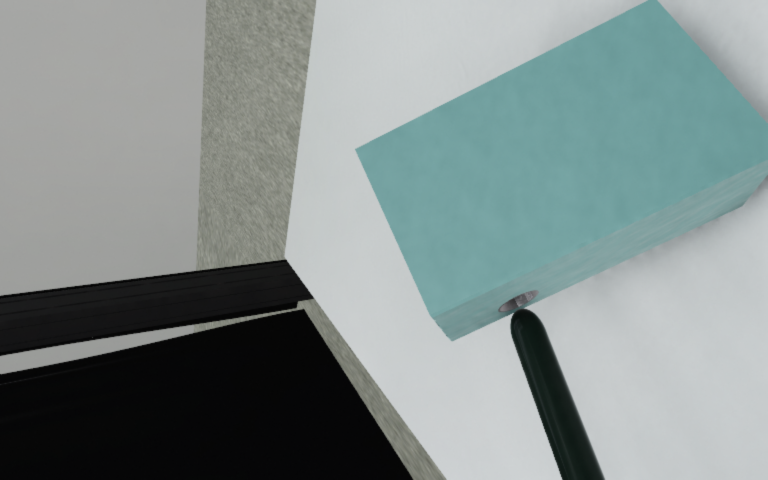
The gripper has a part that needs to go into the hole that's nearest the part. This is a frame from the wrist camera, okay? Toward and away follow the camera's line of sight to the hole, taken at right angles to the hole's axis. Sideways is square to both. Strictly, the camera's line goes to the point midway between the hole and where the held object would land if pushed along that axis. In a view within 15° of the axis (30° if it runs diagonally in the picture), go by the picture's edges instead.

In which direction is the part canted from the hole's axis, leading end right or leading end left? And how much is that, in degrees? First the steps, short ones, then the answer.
Leading end at [519, 309]
30 mm back along its center line: [569, 442]
If it were straight, that would be at [588, 439]
The difference has a component of 17.6 px left
At about 5.05 px/mm, that's 17.6 / 5.05 = 3.5 mm
Its tail end leans asin(3.5 / 30) = 7° that way, so its leading end points right
Final answer: Right, 7°
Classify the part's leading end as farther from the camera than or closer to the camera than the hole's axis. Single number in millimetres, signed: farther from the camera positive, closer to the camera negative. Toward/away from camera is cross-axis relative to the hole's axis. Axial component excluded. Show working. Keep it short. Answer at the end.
Leading end at [519, 309], hole at [518, 301]
Gap along the axis ≈ 0.6 mm
Pushed straight in, it lands at [518, 307]
Its miss has a component of 5.3 px farther from the camera
Scale that way ≈ 1.06 px/mm
Offset = 5.3 / 1.06 = 5.0 mm
Final answer: 5.0
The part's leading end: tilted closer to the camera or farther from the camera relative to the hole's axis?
Farther
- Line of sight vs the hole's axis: 76°
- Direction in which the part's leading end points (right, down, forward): [-0.19, -0.79, 0.58]
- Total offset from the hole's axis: 5.0 mm
